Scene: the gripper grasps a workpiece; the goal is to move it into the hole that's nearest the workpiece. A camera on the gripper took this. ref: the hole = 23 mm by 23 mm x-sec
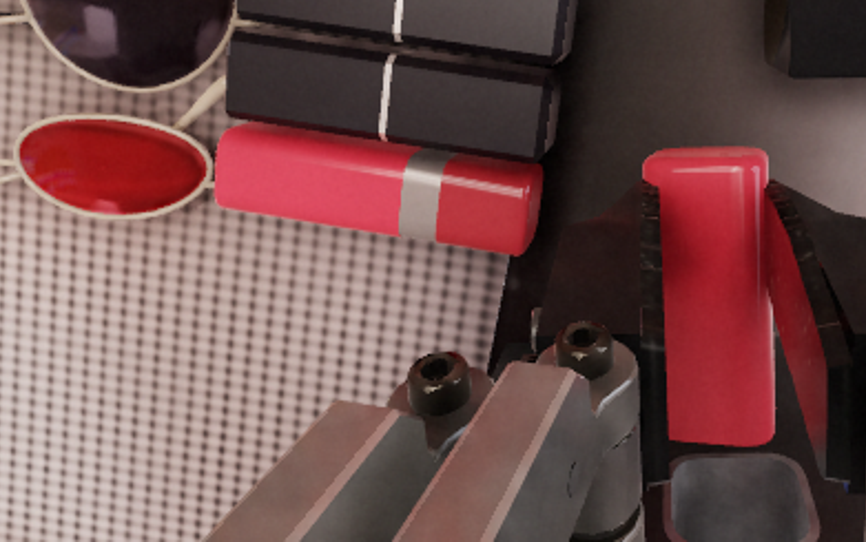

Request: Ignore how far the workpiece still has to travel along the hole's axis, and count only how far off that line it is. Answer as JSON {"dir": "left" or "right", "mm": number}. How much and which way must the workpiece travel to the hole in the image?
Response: {"dir": "right", "mm": 3.3}
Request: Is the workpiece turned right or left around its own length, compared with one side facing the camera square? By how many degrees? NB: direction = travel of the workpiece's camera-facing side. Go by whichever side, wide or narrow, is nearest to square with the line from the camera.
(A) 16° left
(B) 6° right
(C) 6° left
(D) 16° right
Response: C
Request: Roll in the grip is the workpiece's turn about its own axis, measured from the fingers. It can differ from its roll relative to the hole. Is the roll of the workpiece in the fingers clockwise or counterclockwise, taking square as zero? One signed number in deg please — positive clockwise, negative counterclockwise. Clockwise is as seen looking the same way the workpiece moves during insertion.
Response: 10
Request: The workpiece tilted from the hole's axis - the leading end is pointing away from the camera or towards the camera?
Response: Towards
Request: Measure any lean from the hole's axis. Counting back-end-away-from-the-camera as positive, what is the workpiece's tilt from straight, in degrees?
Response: 6 degrees
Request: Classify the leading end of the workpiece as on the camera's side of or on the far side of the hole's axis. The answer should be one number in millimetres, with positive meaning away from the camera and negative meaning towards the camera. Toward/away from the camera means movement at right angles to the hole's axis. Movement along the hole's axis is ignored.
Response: 0.1
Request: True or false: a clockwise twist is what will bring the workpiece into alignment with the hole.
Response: False
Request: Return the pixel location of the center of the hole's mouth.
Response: [737, 497]
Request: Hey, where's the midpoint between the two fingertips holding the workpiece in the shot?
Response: [703, 192]
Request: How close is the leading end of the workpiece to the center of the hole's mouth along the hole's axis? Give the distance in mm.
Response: 15.6 mm
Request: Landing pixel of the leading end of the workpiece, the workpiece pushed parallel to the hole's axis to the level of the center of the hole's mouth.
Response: [718, 497]
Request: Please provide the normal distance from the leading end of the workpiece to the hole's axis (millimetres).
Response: 3.3
